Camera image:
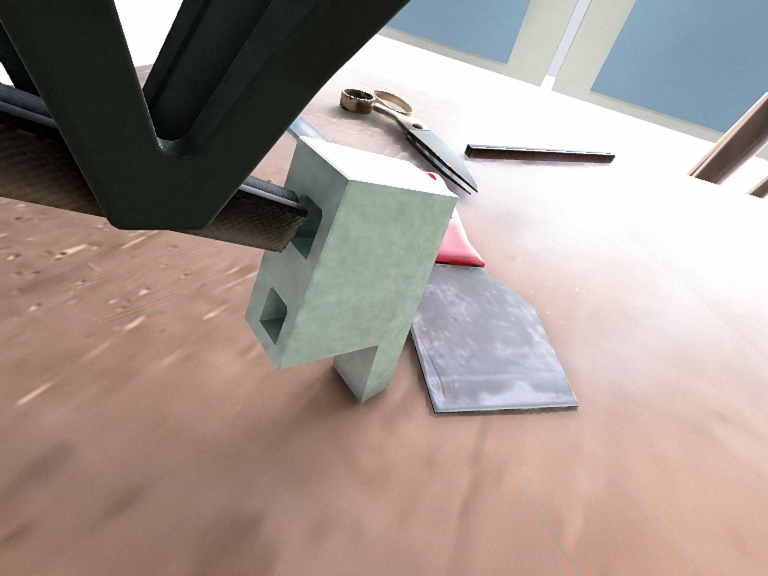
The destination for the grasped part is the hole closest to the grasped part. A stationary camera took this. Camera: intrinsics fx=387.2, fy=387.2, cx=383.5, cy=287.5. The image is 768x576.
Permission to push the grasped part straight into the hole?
Not yet. Swing the grasped part's back end 11 deg toward the bottom of the picture and 8 deg to the far side, pivoting on its leading end. Turn it 8 deg counterclockwise, as seen from its back end. Shift the grasped part 0.8 mm toward the bottom of the picture and 1.3 mm to the near side. Then push it straight in.

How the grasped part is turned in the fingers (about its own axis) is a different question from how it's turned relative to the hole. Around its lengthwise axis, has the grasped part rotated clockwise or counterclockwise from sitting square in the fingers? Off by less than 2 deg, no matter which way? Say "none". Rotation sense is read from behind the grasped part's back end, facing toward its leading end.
Clockwise

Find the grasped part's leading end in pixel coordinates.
[286, 221]

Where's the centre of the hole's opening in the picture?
[304, 225]

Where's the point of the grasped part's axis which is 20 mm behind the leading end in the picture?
[203, 194]

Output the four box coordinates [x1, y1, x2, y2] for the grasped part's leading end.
[266, 188, 309, 253]

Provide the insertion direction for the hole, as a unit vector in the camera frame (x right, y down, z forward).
[0.70, -0.07, 0.71]

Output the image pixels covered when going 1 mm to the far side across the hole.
2.4

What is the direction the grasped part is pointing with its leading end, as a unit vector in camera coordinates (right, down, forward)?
[0.58, 0.10, 0.81]

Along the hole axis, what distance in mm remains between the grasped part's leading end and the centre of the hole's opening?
3.9 mm

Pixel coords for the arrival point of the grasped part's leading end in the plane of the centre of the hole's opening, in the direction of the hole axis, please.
[301, 221]
